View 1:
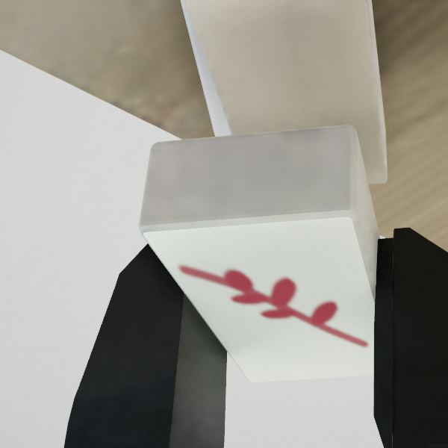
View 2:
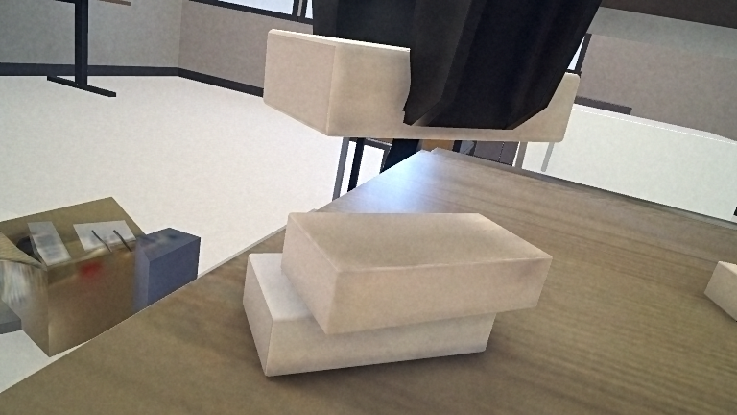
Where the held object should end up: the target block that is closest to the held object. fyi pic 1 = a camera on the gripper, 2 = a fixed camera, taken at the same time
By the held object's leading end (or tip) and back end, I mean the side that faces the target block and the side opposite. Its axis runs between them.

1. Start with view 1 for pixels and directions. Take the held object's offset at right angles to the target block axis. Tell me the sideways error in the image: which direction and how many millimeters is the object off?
Right, 1 mm
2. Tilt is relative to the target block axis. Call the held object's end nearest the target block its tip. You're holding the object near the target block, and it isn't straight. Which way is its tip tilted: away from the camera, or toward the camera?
toward
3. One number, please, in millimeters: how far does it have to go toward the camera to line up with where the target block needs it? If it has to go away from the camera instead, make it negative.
+8 mm
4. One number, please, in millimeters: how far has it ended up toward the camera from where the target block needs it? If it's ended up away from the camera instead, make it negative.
-8 mm
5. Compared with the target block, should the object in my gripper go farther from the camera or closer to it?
It should go closer to the camera.
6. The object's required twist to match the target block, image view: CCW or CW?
CW
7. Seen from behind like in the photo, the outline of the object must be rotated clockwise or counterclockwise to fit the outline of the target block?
clockwise
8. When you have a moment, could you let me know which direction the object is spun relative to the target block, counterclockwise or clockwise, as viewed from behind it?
Counterclockwise
